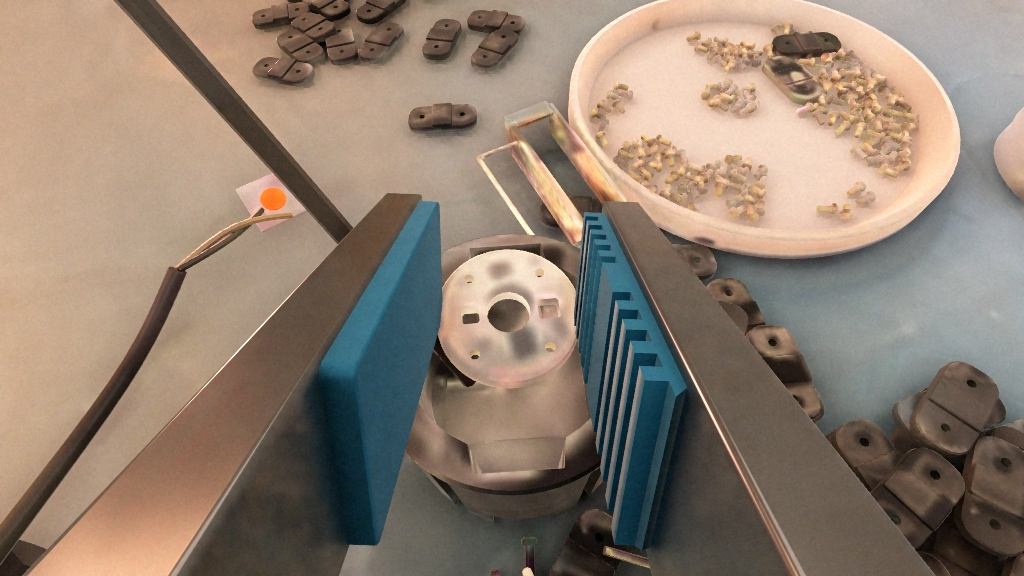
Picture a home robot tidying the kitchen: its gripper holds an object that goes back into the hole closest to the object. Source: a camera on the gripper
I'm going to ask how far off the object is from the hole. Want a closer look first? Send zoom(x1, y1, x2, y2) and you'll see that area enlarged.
zoom(320, 80, 770, 530)
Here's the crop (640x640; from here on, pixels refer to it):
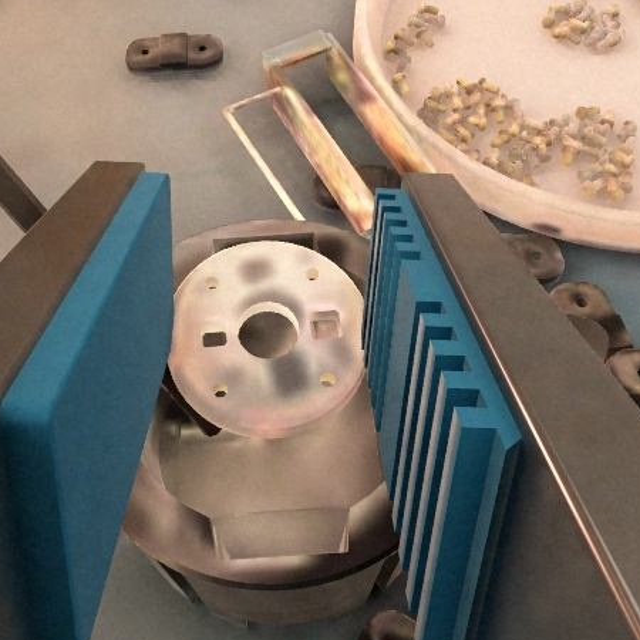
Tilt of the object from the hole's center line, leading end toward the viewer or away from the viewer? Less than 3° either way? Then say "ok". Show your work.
If it were straight, the object would be seen about 28° from end-on
It's seen about 22° from end-on
Its tail end leans 28 - 22 = 6° toward the viewer, so its leading end points away from the viewer
Answer: Away
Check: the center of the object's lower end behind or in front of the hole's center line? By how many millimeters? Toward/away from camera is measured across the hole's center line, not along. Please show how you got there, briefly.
Leading end at (267,338), hole at (271,376)
Gap along the axis ≈ 2.5 mm
Pushed straight in, it lands at (268,347)
Its miss has a component of 28.7 px away from the viewer
Scale that way ≈ 7.04 px/mm
Offset = 28.7 / 7.04 = 4.1 mm
Answer: Behind, 4.1 mm
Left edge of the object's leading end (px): (165,346)
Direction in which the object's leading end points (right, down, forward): [-0.01, 0.44, 0.90]
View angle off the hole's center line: 25°
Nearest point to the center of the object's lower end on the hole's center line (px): (270,367)
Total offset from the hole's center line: 4.1 mm
